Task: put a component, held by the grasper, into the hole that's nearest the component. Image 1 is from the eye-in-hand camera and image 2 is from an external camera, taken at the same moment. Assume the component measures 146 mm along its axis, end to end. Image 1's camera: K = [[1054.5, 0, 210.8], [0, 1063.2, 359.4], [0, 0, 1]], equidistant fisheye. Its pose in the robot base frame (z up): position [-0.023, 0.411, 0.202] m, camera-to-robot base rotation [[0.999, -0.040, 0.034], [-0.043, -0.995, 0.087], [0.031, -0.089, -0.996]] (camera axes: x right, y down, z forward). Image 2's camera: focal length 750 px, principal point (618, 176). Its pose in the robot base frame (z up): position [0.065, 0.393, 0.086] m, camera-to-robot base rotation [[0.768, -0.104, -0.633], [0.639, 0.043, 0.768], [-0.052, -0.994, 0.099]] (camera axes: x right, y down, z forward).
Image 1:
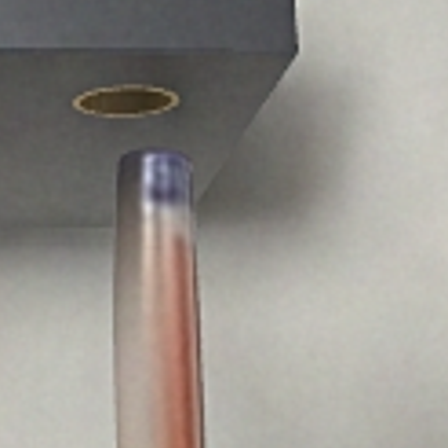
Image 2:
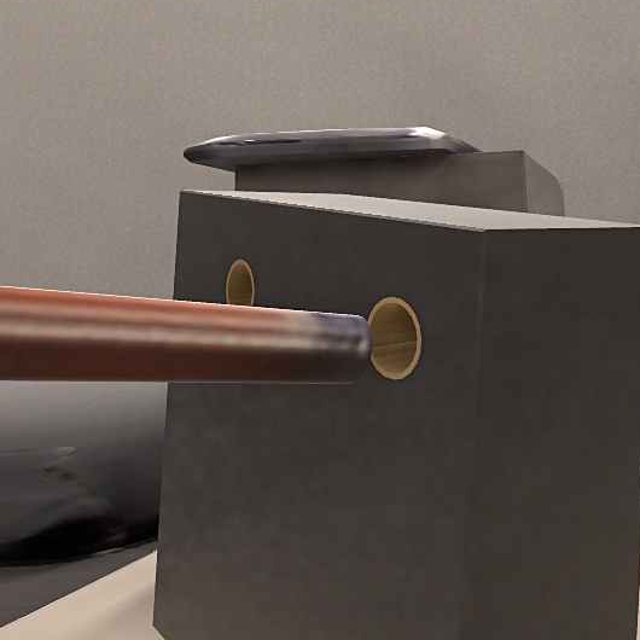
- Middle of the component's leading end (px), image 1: (154, 162)
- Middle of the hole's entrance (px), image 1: (126, 102)
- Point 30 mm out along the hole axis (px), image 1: (133, 340)
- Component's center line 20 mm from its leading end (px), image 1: (158, 317)
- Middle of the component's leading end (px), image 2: (353, 349)
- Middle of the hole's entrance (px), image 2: (392, 337)
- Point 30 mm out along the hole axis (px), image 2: (153, 371)
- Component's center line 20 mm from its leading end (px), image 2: (188, 341)
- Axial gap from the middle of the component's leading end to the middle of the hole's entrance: 8.0 mm
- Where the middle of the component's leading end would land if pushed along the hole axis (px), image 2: (406, 341)
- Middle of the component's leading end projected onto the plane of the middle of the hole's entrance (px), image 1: (152, 101)
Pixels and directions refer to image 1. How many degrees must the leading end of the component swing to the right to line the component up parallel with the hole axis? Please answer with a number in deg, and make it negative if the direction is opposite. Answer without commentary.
0
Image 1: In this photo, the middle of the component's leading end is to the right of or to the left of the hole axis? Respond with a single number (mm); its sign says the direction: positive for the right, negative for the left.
+3.3
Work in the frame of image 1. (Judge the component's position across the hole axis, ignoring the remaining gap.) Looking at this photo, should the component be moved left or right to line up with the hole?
It should be moved left.
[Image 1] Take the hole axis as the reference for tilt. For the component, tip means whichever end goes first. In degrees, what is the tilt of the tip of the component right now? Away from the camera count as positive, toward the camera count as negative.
+10°
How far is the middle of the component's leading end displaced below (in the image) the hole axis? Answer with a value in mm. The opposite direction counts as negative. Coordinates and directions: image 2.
+0.8
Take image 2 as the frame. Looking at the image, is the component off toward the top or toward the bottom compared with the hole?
It's off toward the bottom of the image.
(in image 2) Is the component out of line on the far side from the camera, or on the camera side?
On the camera side, 3.2 mm.
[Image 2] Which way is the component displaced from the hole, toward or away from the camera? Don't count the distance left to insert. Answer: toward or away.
toward
